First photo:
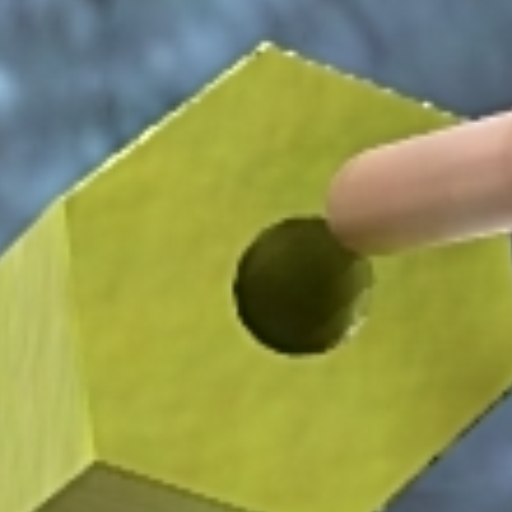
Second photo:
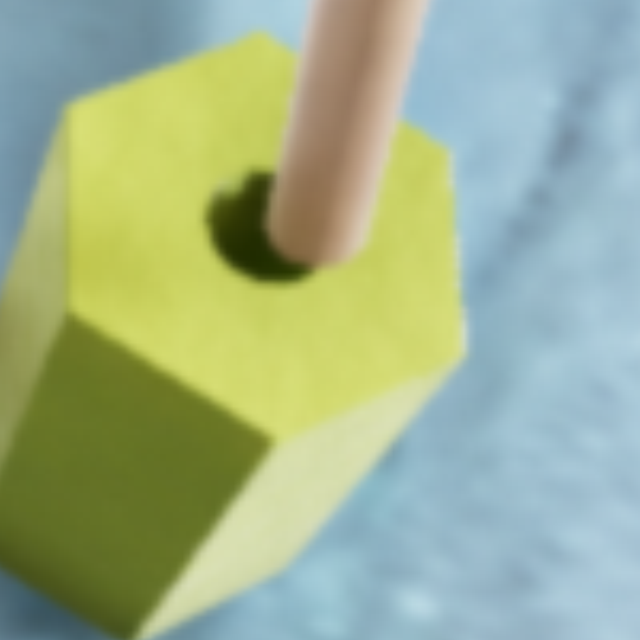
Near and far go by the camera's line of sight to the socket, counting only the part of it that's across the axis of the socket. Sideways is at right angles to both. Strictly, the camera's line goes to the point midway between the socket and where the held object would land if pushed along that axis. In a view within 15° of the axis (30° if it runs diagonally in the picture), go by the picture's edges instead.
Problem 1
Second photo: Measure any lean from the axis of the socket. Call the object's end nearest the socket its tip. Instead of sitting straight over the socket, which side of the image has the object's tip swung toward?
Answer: Right
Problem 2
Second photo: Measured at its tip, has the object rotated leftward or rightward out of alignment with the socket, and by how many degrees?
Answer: Rightward, 12°
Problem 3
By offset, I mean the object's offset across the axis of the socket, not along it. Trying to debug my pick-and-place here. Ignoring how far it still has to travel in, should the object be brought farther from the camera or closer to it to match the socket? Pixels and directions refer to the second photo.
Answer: Farther
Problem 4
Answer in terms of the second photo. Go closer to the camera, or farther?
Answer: Farther.
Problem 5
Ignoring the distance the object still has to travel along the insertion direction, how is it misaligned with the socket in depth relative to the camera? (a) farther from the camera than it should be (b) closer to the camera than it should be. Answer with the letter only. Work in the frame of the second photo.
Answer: b
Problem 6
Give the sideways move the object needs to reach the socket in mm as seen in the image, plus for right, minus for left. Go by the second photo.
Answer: -3 mm
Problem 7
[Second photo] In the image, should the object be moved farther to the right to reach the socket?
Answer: No
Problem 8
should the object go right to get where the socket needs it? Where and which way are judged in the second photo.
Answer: no
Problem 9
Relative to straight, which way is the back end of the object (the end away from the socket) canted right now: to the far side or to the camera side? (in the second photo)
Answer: Far side
